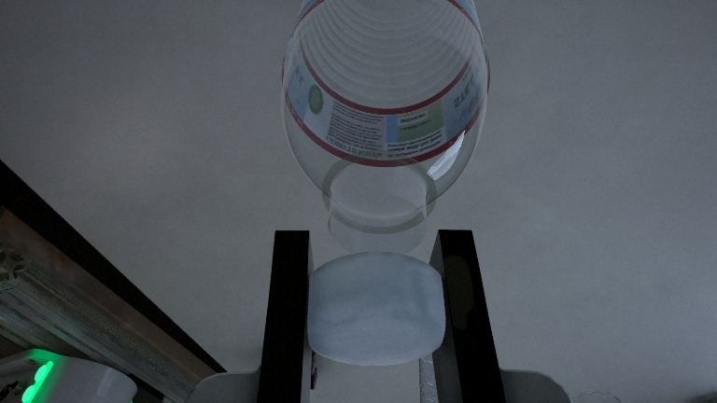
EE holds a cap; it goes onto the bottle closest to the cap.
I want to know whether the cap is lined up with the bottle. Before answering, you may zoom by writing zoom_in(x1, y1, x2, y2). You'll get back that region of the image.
zoom_in(270, 140, 520, 390)
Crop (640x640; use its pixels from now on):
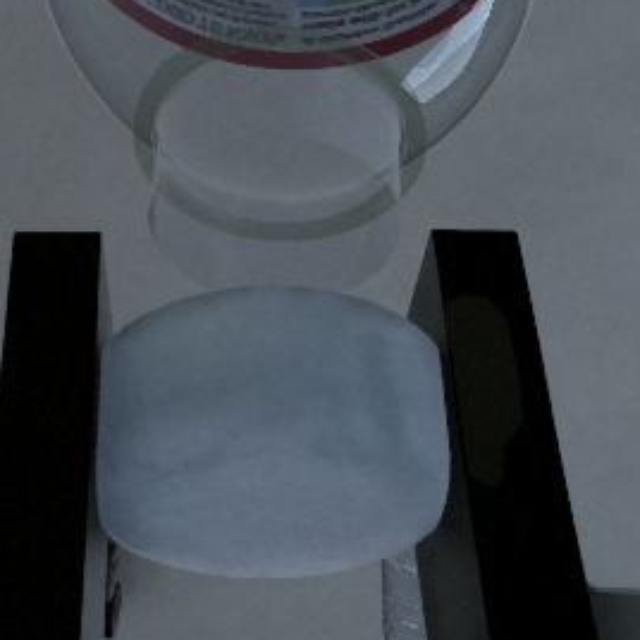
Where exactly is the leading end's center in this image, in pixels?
(267, 379)
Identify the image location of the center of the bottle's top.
(274, 225)
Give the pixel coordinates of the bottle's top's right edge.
(402, 232)
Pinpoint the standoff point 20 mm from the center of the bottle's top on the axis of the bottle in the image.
(263, 421)
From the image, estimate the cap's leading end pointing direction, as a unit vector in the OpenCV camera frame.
[-0.01, -0.77, 0.64]
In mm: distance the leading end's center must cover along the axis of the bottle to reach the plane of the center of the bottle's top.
14.8 mm
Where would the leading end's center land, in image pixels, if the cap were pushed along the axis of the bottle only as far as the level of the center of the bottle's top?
(274, 240)
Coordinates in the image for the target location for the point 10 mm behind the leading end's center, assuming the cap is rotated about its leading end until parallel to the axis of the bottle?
(261, 491)
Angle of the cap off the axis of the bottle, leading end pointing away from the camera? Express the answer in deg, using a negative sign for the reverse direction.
-5
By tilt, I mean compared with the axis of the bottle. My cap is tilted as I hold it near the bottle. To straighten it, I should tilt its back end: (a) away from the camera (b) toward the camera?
b
